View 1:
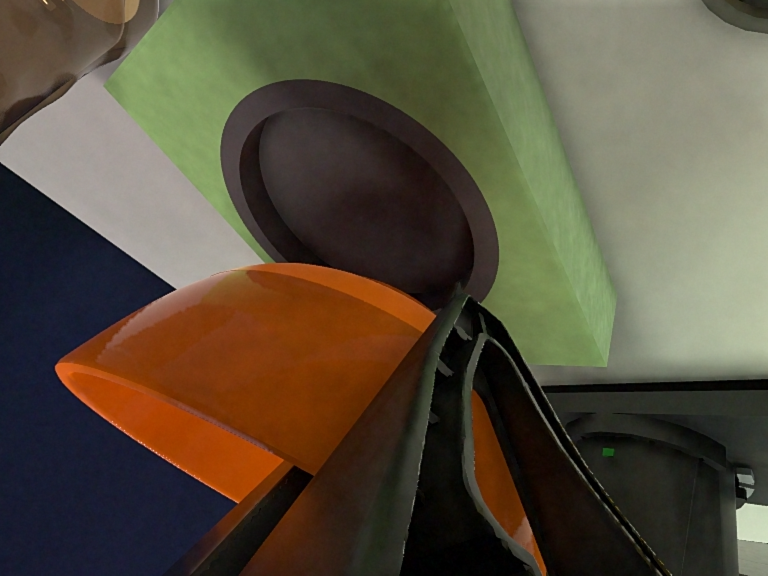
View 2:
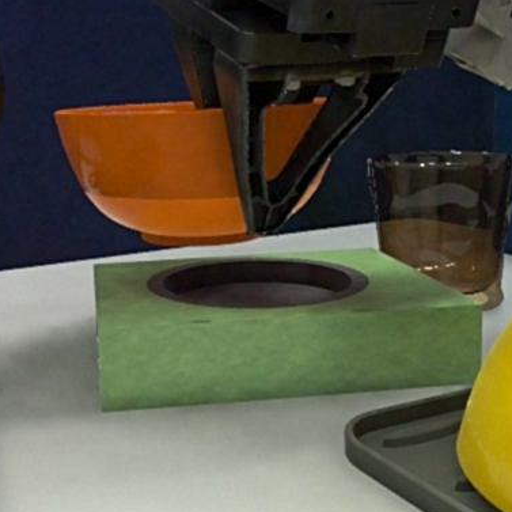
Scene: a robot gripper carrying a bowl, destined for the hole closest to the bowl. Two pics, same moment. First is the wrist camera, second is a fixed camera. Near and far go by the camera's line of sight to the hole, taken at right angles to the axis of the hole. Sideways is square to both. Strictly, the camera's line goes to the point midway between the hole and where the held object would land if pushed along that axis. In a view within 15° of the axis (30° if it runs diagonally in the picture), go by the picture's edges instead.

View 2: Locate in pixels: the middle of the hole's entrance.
(256, 279)

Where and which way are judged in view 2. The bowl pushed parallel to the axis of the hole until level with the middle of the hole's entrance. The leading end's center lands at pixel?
(205, 287)

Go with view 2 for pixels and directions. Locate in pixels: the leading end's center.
(203, 234)

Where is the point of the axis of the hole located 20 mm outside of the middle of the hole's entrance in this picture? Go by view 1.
(319, 273)

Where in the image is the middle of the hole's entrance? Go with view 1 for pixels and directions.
(349, 230)

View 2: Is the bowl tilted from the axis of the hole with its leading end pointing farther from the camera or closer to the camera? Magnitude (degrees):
farther, 1 degree

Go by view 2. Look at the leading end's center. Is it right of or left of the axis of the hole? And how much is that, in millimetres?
left, 22 mm

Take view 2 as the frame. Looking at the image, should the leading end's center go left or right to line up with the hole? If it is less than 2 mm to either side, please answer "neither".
right

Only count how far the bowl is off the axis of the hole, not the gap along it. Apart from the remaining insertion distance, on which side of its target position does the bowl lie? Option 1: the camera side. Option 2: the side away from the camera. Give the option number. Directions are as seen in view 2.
1

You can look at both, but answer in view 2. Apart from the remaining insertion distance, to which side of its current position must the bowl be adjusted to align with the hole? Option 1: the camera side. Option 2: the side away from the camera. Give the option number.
2

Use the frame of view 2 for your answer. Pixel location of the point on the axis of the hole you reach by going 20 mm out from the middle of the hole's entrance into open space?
(255, 235)

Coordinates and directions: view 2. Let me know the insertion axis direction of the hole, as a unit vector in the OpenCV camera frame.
[0.04, 0.99, 0.15]

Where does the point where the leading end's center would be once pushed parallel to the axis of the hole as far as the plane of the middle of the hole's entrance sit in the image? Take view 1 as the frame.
(407, 280)

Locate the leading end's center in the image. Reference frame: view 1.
(378, 333)

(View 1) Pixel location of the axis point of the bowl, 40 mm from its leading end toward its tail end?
(315, 454)

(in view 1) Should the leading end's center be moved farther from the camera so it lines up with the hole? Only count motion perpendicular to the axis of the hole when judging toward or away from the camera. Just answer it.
no

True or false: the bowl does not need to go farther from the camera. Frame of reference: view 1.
True
